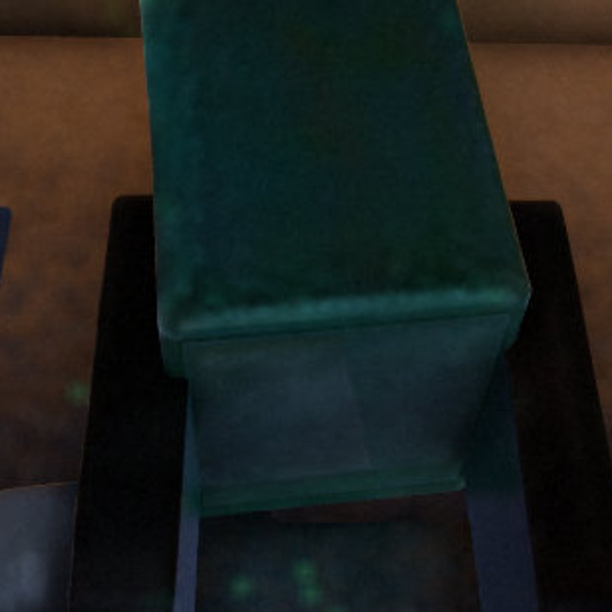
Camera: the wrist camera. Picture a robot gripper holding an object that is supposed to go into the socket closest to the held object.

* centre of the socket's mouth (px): [395, 349]
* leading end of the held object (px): [304, 329]
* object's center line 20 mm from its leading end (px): [308, 221]
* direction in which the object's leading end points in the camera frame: [-0.04, 0.57, 0.82]
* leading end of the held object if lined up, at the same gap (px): [400, 320]
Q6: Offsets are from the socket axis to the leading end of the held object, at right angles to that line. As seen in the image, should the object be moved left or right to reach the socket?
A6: Right
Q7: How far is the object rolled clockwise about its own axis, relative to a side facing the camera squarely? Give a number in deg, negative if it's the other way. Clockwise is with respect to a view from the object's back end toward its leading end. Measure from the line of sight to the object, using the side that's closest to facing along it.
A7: -8.6
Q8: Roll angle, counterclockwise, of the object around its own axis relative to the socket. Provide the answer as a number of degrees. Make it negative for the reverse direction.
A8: +5.3
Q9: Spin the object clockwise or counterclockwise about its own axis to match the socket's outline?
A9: clockwise
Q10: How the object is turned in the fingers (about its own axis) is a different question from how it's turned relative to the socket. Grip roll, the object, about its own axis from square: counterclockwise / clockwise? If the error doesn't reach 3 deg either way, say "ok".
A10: counterclockwise
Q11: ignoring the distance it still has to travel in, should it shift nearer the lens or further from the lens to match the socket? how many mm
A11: further from the lens, 2.7 mm
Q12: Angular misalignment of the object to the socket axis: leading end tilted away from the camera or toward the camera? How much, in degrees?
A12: 5.6 deg away
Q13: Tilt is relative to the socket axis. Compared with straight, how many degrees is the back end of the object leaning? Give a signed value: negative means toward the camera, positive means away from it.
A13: -5.6°
